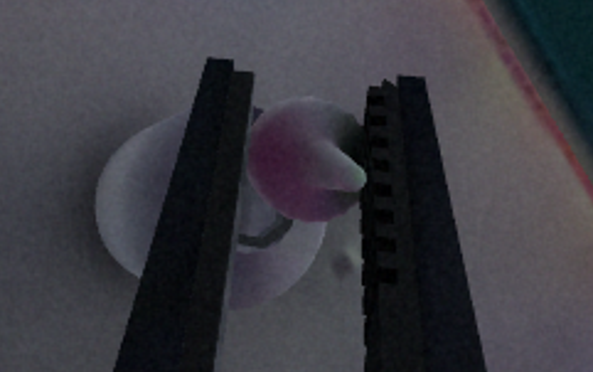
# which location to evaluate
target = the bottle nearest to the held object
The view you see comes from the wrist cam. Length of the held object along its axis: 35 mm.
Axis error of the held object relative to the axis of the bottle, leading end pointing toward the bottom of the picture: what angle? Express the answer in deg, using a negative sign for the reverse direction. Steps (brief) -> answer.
Leading end at (300, 155)
30 mm back along its center line: (340, 172)
If it were straight, that would be at (361, 135)
The difference has a component of 37.1 px toward the bottom of the picture
At about 9.22 px/mm, that's 37.1 / 9.22 = 4.0 mm
Its rear end leans asin(4.0 / 30) = 8° that way, so its leading end points toward the top of the picture
Final answer: -8

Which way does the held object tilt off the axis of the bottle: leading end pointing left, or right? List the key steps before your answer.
Leading end at (300, 155)
30 mm back along its center line: (340, 172)
If it were straight, that would be at (361, 135)
The difference has a component of 21.0 px left
At about 8.74 px/mm, that's 21.0 / 8.74 = 2.4 mm
Its rear end leans asin(2.4 / 30) = 5° that way, so its leading end points right
Final answer: right

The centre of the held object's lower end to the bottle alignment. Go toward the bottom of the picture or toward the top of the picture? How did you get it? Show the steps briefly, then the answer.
Leading end at (300, 155), bottle at (254, 203)
Gap along the axis ≈ 3.1 mm
Pushed straight on, it lands at (295, 156)
Its miss has a component of 46.8 px toward the top of the picture
Scale that way ≈ 7.07 px/mm
Offset = 46.8 / 7.07 = 6.6 mm
Final answer: down

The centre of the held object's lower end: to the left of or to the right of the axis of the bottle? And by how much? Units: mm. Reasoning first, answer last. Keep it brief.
Leading end at (300, 155), bottle at (254, 203)
Gap along the axis ≈ 3.1 mm
Pushed straight on, it lands at (295, 156)
Its miss has a component of 41.4 px right
Scale that way ≈ 6.75 px/mm
Offset = 41.4 / 6.75 = 6.1 mm
Final answer: 6.1 mm right

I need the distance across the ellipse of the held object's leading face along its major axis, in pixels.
119

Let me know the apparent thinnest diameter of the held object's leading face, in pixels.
113

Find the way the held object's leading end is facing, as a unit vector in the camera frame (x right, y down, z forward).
[-0.10, 0.14, 0.99]

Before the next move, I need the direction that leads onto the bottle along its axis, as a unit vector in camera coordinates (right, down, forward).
[-0.18, 0.26, 0.95]

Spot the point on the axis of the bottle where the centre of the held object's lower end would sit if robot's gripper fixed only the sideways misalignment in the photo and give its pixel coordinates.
(258, 202)
